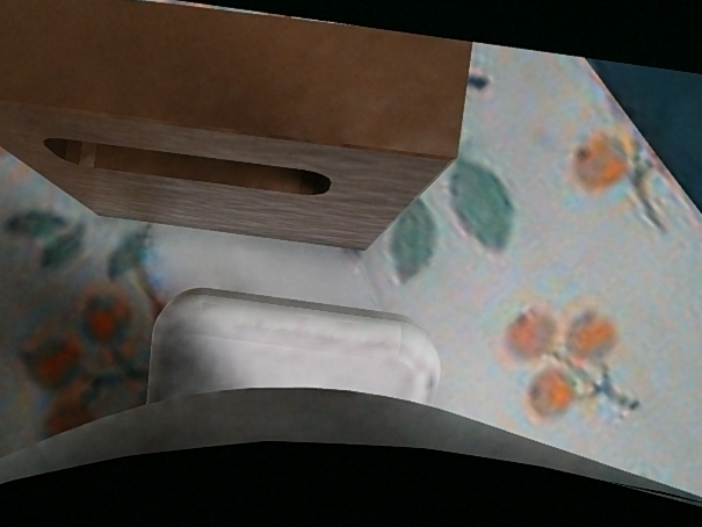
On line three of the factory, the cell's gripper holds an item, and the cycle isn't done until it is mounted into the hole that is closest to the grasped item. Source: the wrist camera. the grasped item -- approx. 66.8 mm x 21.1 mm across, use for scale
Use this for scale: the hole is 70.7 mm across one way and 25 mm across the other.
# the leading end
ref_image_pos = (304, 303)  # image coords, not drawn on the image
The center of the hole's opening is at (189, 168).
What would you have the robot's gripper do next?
Tilt the item's tail end 18° towards the camera, pivoting on its leading end. Shift the item 31.7 mm left and 13.1 mm away from the camera. Then slide it straight in.
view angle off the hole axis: 76°
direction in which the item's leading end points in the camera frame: [0.13, -0.95, -0.29]
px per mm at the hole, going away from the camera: 1.1
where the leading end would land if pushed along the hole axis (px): (321, 174)
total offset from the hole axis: 34.3 mm
